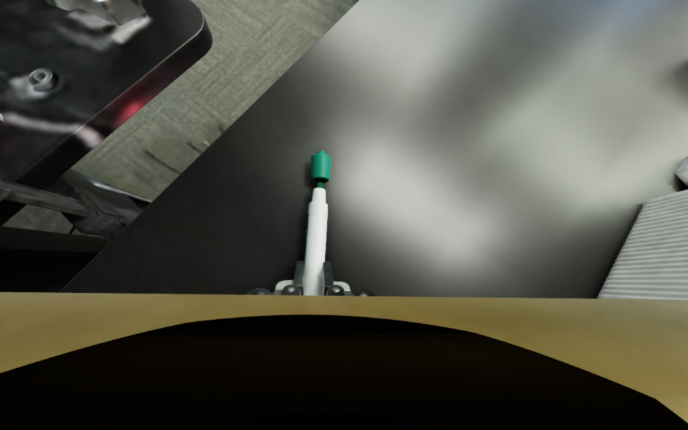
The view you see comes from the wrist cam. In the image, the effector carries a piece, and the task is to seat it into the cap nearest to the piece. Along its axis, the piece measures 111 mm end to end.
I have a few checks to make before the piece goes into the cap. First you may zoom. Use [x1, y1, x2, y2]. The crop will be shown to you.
[260, 140, 360, 240]
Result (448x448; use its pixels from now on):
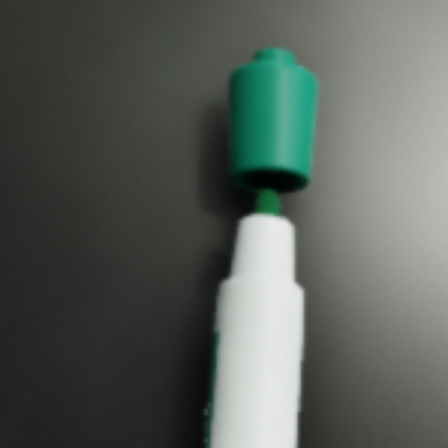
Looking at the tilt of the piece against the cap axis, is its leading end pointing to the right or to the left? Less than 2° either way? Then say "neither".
neither
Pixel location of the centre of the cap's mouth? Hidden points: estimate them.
(270, 181)
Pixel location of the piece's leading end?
(268, 191)
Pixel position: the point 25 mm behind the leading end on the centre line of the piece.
(260, 307)
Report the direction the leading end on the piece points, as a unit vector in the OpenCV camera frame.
[0.04, -0.97, 0.23]
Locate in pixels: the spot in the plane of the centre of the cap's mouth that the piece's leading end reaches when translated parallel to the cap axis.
(269, 181)
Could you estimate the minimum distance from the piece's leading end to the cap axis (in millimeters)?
0.3
